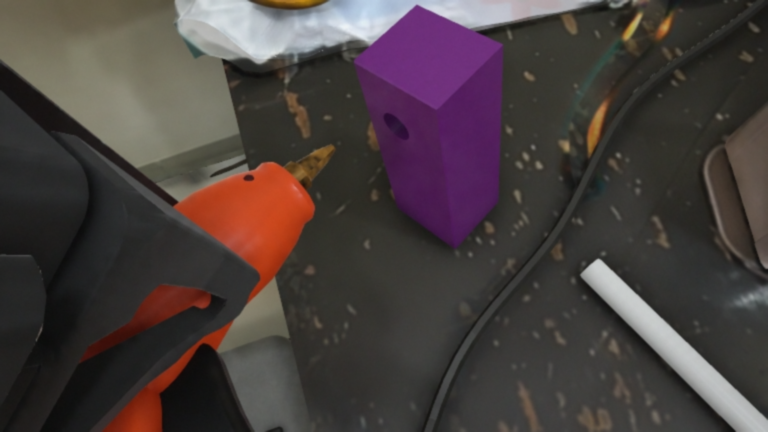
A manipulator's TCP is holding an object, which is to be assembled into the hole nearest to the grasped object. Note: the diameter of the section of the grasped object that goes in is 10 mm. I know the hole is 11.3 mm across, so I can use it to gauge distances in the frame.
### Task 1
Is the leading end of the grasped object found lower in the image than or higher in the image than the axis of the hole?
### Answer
higher
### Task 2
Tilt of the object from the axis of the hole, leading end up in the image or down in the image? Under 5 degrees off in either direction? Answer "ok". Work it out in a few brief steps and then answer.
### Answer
Leading end at (332, 147)
50 mm back along its center line: (206, 252)
If it were straight, that would be at (212, 259)
The difference has a component of 9.0 px up in the image
At about 3.54 px/mm, that's 9.0 / 3.54 = 2.5 mm
Its back end leans asin(2.5 / 50) = 3° that way, so its leading end points down in the image
=> ok
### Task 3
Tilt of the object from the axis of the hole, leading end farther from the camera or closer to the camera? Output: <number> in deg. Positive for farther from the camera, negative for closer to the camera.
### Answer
6
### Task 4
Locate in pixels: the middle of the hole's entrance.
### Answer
(396, 126)
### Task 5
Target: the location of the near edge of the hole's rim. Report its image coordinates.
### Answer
(401, 122)
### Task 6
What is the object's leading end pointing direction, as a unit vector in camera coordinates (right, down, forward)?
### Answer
[0.68, -0.64, 0.36]
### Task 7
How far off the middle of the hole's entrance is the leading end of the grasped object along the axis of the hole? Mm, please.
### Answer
20.6 mm
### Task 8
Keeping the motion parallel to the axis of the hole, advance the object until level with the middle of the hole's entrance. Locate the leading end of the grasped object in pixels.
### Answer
(376, 106)
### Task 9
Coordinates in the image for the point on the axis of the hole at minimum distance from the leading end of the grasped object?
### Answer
(353, 168)
